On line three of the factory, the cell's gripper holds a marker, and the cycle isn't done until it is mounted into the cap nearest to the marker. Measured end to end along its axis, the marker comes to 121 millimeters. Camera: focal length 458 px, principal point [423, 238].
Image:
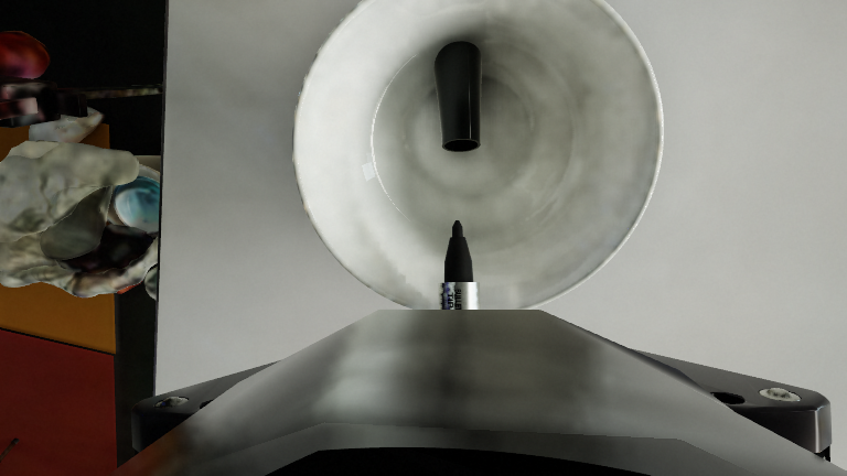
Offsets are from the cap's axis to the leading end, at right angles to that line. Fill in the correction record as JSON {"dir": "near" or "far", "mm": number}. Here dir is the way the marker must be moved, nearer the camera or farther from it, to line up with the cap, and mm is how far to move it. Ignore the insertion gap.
{"dir": "far", "mm": 6}
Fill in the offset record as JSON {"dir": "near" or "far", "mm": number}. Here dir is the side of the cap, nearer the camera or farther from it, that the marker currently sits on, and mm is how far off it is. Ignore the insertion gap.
{"dir": "near", "mm": 6}
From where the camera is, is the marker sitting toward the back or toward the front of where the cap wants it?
front
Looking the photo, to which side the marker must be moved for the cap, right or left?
Right
